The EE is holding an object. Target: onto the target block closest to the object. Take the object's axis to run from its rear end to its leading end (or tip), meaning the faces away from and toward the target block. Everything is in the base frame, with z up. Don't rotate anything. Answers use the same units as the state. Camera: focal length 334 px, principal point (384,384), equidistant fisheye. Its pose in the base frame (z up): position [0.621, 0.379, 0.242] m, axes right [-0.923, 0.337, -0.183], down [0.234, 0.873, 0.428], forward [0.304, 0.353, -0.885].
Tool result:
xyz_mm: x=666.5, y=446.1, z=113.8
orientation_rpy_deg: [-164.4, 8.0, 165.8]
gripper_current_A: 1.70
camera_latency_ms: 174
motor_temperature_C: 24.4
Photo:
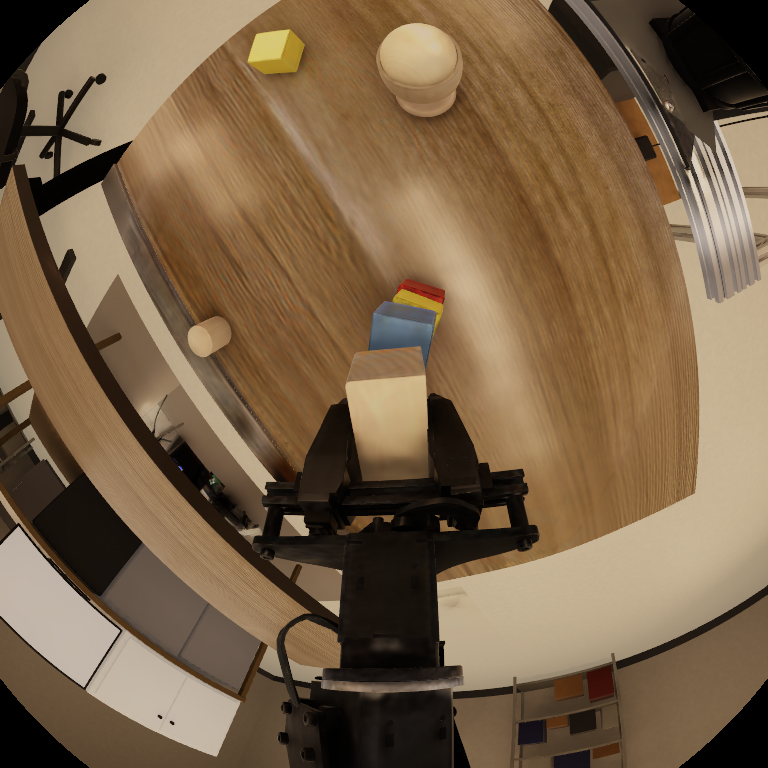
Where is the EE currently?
x=666.5, y=446.1, z=113.8
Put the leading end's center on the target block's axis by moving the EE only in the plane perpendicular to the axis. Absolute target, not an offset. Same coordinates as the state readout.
x=665.5, y=436.5, z=113.8
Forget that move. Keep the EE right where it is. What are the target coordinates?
x=666.5, y=446.1, z=113.8
